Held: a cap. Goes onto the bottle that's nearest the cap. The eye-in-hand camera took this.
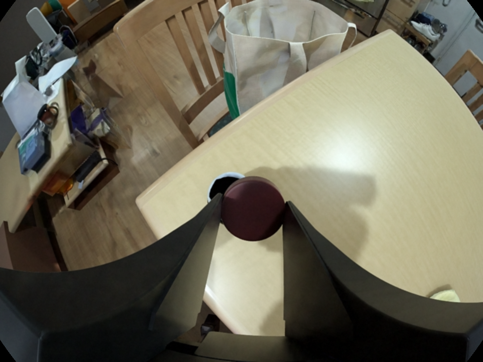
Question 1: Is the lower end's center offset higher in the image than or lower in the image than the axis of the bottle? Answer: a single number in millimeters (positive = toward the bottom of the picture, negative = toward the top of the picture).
11.6
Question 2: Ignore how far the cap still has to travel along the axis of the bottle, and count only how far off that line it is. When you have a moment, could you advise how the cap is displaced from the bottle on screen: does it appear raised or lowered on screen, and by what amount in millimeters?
Lowered, 11.6 mm
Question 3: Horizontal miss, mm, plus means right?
16.7 mm
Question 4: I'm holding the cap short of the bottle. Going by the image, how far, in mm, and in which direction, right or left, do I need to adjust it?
16.7 mm, left
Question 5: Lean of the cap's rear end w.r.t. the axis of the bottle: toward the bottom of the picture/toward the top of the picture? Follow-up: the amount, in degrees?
Down, 27°
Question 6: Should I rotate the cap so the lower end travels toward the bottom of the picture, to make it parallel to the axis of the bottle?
Yes
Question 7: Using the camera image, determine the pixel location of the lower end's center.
[253, 206]
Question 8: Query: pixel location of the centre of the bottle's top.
[230, 194]
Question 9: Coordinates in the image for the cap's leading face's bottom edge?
[253, 234]
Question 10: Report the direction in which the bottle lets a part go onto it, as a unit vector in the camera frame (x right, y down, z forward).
[0.06, 0.26, 0.96]
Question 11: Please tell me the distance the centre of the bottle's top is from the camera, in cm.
15.1 cm
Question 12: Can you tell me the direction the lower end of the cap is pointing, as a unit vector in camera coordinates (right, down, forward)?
[0.05, -0.21, 0.98]
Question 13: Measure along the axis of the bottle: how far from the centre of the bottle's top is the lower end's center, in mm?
Hard to tell from nearly end-on: probably 12 to 28 mm. A look from the side would help.
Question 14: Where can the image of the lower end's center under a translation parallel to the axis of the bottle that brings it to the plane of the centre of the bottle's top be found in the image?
[253, 209]
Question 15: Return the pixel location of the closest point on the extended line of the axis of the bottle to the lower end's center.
[227, 189]
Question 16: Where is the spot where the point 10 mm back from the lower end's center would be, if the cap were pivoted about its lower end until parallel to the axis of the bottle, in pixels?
[253, 204]
